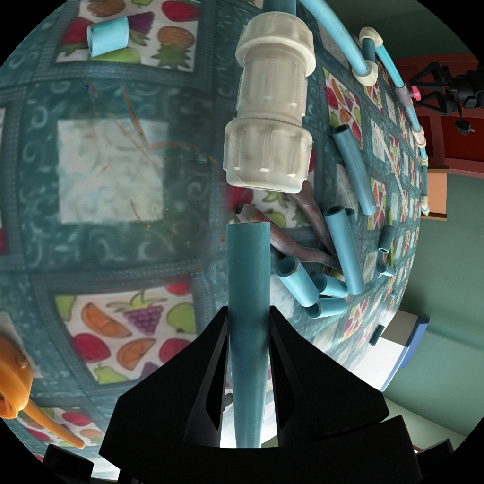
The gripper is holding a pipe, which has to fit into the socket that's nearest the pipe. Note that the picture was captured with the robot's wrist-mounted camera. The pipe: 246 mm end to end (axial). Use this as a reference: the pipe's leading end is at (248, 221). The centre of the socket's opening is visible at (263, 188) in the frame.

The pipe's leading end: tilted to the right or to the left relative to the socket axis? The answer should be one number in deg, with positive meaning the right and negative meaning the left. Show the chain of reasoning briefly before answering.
Leading end at (248, 221)
50 mm back along its center line: (249, 319)
If it were straight, that would be at (237, 312)
The difference has a component of 12.6 px to the right
At about 1.86 px/mm, that's 12.6 / 1.86 = 6.8 mm
Its back end leans asin(6.8 / 50) = 8° that way, so its leading end points to the left
Final answer: -8

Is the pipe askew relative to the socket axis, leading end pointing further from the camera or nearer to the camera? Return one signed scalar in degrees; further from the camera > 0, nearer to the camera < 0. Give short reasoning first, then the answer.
If it were straight, the pipe would be seen about 97° from end-on
It's seen about 89° from end-on
Its back end leans 97 - 89 = 8° nearer to the camera, so its leading end points further from the camera
Final answer: +8

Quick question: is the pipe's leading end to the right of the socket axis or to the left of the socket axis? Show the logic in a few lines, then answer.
Leading end at (248, 221), socket at (263, 188)
Gap along the axis ≈ 16.5 mm
Pushed straight in, it lands at (252, 187)
Its miss has a component of 11.6 px to the left
Scale that way ≈ 2.13 px/mm
Offset = 11.6 / 2.13 = 5.4 mm
Final answer: Left
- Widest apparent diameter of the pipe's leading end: 44 px
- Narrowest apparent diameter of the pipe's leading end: 1 px
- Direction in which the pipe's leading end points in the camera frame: [-0.01, -1.00, -0.08]
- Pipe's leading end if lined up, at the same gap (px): (259, 223)
